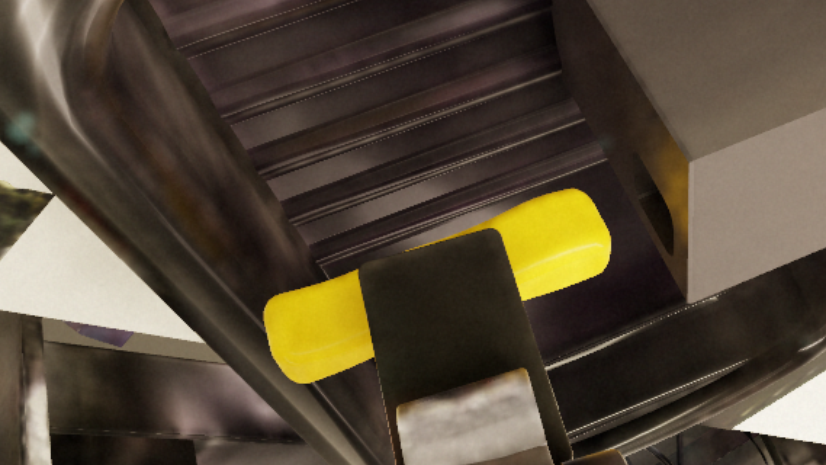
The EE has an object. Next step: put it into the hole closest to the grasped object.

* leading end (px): [601, 225]
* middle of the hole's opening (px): [653, 204]
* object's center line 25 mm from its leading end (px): [453, 281]
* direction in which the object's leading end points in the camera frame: [0.93, -0.33, 0.16]
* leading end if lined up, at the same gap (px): [604, 224]
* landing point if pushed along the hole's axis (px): [649, 206]
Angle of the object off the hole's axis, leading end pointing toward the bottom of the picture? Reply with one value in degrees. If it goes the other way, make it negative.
1
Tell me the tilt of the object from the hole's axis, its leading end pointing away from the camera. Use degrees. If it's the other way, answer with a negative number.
4
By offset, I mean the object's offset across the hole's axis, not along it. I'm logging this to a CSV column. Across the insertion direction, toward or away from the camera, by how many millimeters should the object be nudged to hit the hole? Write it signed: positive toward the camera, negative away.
2.8
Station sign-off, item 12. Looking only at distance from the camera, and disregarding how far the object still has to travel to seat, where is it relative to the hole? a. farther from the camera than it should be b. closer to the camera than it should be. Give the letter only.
a
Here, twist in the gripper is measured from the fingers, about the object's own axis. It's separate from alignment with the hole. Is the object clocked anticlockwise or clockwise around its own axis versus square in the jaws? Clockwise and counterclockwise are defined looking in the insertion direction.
clockwise
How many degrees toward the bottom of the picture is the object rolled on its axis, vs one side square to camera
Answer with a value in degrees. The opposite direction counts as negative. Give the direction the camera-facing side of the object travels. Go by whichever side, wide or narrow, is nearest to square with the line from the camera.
-25
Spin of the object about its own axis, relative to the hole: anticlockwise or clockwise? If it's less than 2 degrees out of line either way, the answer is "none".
clockwise
